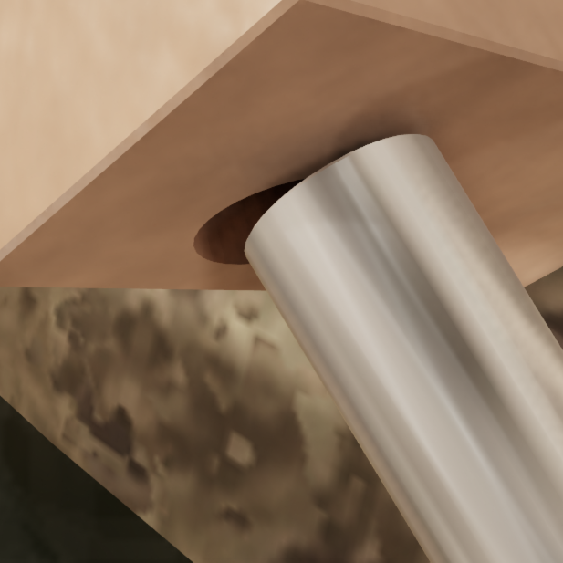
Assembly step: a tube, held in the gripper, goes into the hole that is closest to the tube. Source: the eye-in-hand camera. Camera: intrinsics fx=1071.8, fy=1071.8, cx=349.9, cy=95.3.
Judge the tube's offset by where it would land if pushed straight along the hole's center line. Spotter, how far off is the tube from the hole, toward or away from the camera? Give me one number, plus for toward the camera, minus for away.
+11.7 mm
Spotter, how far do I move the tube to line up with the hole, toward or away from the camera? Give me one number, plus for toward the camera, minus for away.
-11.7 mm
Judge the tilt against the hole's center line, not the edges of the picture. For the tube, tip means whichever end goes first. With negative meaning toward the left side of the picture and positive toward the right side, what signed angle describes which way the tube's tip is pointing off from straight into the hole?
-13.9°
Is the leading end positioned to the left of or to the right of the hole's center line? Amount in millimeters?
right, 5.1 mm
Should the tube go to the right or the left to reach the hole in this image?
The left
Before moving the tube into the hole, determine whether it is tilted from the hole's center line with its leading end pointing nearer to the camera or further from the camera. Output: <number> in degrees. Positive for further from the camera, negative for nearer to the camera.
-3.1
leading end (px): [339, 197]
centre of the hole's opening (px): [293, 221]
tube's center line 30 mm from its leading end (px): [516, 486]
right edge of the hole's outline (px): [390, 192]
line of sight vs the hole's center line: 69.2°
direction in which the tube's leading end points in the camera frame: [-0.50, -0.78, 0.37]
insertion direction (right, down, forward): [-0.28, -0.85, 0.44]
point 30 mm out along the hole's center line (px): [375, 512]
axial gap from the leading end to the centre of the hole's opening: 3.4 mm
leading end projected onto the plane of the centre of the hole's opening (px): [329, 165]
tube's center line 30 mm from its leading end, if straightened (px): [438, 522]
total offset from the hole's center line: 12.8 mm
